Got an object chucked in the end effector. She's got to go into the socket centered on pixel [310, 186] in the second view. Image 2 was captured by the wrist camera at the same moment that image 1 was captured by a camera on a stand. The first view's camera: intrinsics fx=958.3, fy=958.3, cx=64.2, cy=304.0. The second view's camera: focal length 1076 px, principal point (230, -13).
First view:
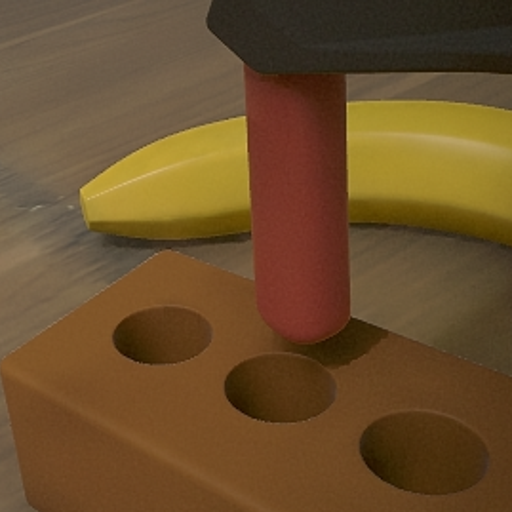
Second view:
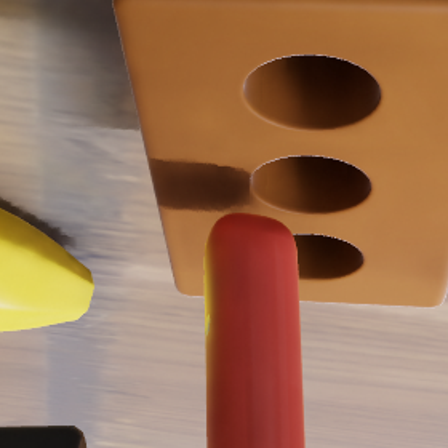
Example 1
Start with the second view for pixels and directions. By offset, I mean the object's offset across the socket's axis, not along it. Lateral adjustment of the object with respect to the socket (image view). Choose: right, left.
Right
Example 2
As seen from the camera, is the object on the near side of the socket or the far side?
far
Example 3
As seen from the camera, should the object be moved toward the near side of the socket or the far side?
near
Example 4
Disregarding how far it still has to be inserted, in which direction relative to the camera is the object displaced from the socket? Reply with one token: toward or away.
away
